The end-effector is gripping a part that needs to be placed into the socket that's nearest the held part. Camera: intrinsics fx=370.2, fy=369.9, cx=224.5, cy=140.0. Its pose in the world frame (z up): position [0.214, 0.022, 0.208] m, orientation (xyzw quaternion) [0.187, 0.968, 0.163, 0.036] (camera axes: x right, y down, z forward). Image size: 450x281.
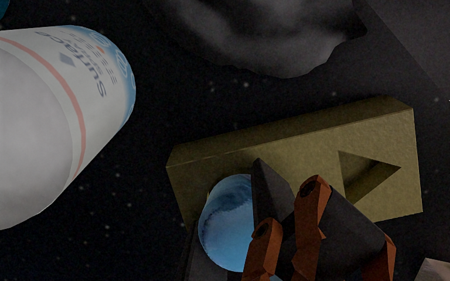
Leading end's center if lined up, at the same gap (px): (245, 209)
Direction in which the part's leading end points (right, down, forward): [0.13, -0.24, 0.96]
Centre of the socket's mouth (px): (244, 202)
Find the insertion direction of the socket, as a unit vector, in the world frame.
[0.00, 0.00, -1.00]
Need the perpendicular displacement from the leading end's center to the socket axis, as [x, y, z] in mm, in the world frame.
[-0.5, 0.3, 0.0]
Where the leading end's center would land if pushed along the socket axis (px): (243, 202)
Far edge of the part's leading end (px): (246, 243)
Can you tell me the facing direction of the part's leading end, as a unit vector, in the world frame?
[-0.08, 0.13, -0.99]
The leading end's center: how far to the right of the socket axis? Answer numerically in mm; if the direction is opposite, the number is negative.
-1
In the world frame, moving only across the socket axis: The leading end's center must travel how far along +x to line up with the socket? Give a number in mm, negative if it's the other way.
-1
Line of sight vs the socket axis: 28.8°
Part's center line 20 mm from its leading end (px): (240, 227)
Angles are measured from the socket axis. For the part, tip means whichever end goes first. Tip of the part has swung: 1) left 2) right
2
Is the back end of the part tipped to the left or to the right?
left
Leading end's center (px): (244, 209)
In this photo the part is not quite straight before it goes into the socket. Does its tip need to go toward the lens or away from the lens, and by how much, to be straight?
Toward the lens, 5.9°
